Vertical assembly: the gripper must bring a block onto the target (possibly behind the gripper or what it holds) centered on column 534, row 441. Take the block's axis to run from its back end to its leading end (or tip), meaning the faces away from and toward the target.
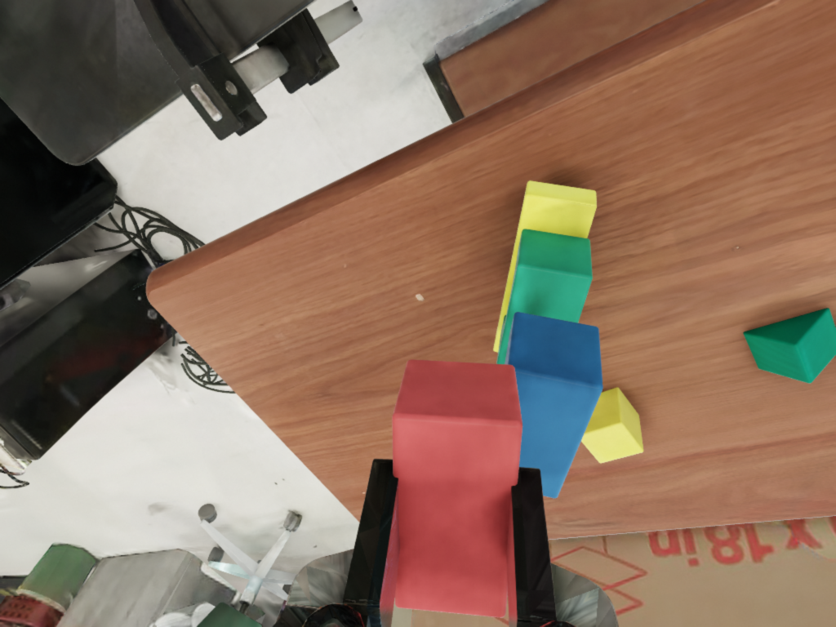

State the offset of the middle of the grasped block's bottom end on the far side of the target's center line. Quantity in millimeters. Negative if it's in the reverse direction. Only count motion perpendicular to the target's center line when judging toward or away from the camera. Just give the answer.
-15.3
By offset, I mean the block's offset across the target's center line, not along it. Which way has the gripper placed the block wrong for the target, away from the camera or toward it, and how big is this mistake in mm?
Toward the camera, 15.3 mm.
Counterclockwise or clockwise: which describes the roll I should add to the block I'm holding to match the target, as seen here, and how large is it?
Clockwise, 6°.
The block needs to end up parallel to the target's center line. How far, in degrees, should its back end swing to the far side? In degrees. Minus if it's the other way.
17
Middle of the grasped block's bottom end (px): (457, 452)
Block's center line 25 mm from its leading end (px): (453, 512)
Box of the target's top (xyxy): [479, 369, 605, 501]
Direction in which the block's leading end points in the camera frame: [0.11, -0.37, 0.92]
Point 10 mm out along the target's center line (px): (533, 466)
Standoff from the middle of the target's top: 20.9 mm
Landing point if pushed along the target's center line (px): (467, 399)
